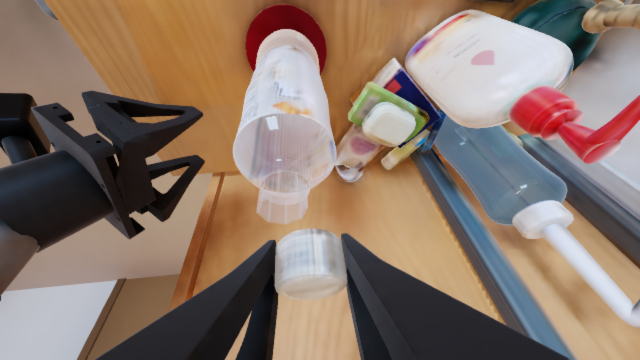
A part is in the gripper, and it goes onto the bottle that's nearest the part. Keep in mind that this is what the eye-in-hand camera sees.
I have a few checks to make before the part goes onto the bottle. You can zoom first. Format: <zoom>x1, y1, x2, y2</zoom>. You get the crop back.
<zoom>200, 150, 370, 320</zoom>
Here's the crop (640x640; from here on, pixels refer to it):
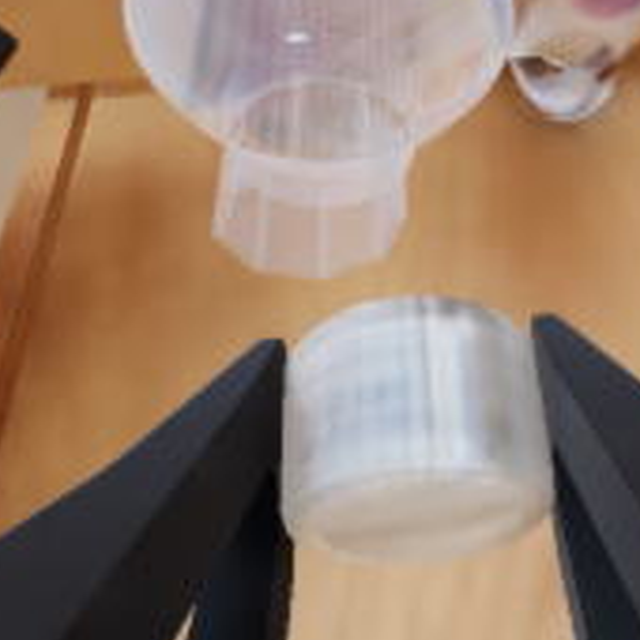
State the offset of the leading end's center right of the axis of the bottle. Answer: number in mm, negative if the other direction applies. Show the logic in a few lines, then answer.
Leading end at (411, 355), bottle at (309, 226)
Gap along the axis ≈ 15.0 mm
Pushed straight on, it lands at (405, 251)
Its miss has a component of 95.0 px right
Scale that way ≈ 7.88 px/mm
Offset = 95.0 / 7.88 = 12.1 mm
=> 12.1
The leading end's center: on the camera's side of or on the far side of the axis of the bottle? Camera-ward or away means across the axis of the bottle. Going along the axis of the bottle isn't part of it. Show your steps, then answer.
Leading end at (411, 355), bottle at (309, 226)
Gap along the axis ≈ 15.0 mm
Pushed straight on, it lands at (405, 251)
Its miss has a component of 28.1 px away from the camera
Scale that way ≈ 4.71 px/mm
Offset = 28.1 / 4.71 = 6.0 mm
=> far side
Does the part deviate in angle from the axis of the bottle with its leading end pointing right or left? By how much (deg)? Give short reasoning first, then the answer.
Leading end at (411, 355)
10 mm back along its center line: (415, 436)
If it were straight, that would be at (415, 436)
The difference has a component of 0.1 px right
At about 9.02 px/mm, that's 0.1 / 9.02 = 0.0 mm
Its tail end leans asin(0.0 / 10) = 0° that way
=> 0°
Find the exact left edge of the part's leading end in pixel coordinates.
(295, 360)
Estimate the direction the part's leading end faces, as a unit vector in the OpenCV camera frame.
[-0.09, -0.71, 0.70]
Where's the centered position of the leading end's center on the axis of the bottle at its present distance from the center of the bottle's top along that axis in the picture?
(305, 333)
